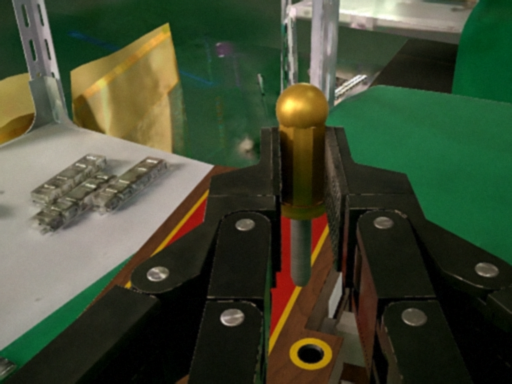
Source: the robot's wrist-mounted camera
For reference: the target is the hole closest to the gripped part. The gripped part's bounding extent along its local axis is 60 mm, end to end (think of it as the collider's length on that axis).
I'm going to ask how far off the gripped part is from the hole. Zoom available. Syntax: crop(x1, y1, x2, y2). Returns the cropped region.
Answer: crop(200, 184, 400, 384)
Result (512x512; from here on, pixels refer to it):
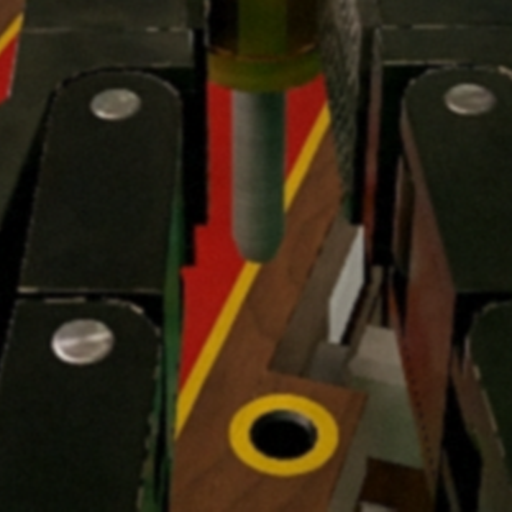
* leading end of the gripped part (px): (258, 255)
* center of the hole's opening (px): (283, 433)
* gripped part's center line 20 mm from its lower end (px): (259, 99)
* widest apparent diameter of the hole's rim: 61 px
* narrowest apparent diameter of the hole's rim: 44 px
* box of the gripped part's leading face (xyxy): [236, 244, 279, 267]
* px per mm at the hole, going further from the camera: 6.2
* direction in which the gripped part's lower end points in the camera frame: [0.02, 0.92, 0.38]
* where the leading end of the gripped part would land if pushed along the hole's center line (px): (260, 398)
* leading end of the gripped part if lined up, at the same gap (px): (282, 289)

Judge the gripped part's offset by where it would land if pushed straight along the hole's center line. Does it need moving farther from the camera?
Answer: No.

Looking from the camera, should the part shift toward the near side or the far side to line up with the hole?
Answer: Near side

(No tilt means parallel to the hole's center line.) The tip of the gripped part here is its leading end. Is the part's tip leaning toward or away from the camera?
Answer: It's leaning toward the camera.

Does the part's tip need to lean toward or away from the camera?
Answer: It needs to lean away from the camera.
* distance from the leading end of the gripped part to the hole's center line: 6.4 mm
